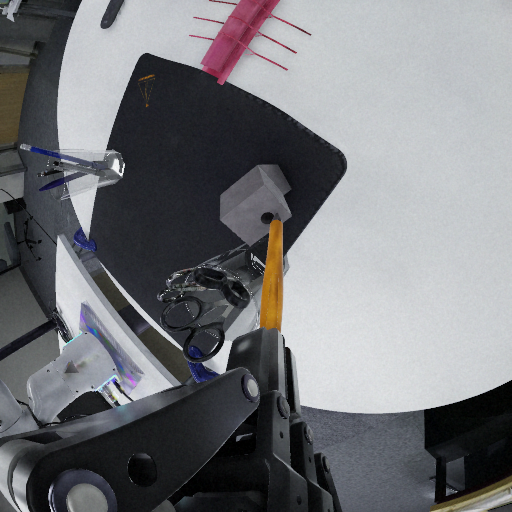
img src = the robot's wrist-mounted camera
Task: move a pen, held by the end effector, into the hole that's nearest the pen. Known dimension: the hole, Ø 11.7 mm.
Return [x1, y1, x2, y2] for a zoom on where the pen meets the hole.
[200, 160, 300, 260]
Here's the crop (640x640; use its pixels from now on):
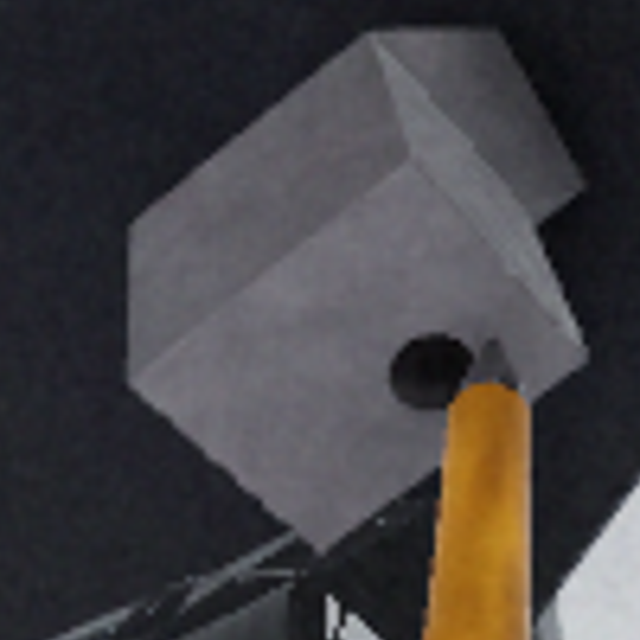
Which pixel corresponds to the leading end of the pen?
(492, 345)
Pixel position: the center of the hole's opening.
(432, 373)
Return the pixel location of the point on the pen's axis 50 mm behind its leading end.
(481, 574)
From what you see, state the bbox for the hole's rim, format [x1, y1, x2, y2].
[387, 334, 476, 411]
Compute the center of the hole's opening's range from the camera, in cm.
21.5 cm
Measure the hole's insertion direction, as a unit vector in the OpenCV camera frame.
[-0.10, -0.64, 0.76]
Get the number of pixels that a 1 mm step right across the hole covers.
7.7
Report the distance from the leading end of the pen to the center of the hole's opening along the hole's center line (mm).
0.4 mm
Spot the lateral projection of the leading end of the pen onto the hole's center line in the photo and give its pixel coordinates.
(432, 374)
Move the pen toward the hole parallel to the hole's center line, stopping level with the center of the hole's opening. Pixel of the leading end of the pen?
(492, 343)
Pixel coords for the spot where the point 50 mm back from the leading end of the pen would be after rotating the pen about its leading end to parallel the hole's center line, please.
(573, 585)
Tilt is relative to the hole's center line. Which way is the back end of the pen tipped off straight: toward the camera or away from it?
The back end is tipped toward the camera.
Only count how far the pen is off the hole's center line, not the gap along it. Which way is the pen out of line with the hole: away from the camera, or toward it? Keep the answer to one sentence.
It is out of line toward the camera.
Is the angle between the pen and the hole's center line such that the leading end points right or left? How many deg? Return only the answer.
Right, 10.3°
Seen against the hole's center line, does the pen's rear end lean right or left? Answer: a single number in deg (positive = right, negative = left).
-10.3
